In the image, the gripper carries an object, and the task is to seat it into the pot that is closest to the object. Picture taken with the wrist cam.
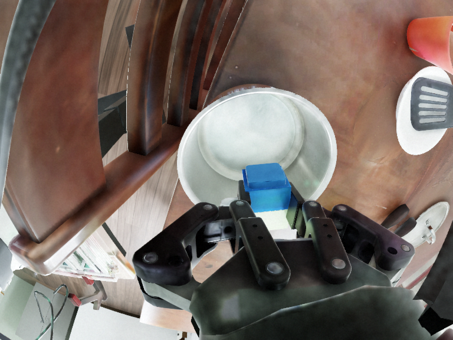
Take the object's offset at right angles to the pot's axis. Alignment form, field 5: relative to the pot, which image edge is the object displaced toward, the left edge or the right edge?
Left edge
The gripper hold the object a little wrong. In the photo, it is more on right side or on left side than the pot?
Left side
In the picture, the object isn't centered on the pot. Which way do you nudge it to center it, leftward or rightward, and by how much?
Rightward, 1.7 mm
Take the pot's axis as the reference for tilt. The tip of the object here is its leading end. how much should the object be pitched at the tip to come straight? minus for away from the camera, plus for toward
+6°
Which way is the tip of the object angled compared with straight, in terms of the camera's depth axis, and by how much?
Away from the camera, 6°
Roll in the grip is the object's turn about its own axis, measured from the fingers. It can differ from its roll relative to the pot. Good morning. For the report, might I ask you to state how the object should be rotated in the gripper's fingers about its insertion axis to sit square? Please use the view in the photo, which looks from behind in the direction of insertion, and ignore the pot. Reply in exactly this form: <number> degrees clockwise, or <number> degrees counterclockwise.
8 degrees clockwise
